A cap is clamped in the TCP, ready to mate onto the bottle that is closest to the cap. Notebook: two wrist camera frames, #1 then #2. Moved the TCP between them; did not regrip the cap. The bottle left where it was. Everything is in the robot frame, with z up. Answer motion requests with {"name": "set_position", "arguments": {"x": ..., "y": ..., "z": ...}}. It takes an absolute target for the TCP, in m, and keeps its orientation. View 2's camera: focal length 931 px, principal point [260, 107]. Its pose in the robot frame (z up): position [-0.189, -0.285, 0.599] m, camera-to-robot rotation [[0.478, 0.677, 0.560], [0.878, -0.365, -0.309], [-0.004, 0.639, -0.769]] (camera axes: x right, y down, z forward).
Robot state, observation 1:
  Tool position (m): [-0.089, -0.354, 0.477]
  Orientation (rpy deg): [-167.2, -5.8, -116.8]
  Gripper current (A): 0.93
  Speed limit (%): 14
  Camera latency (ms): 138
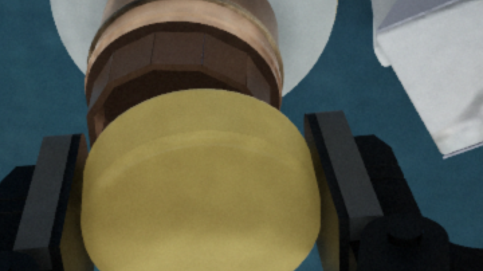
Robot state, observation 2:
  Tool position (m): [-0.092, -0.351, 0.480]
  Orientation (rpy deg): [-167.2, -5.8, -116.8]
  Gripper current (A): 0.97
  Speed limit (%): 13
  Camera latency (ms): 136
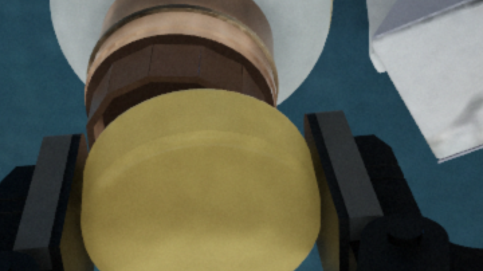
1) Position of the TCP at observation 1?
[-0.089, -0.354, 0.477]
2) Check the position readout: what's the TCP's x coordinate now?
-0.092
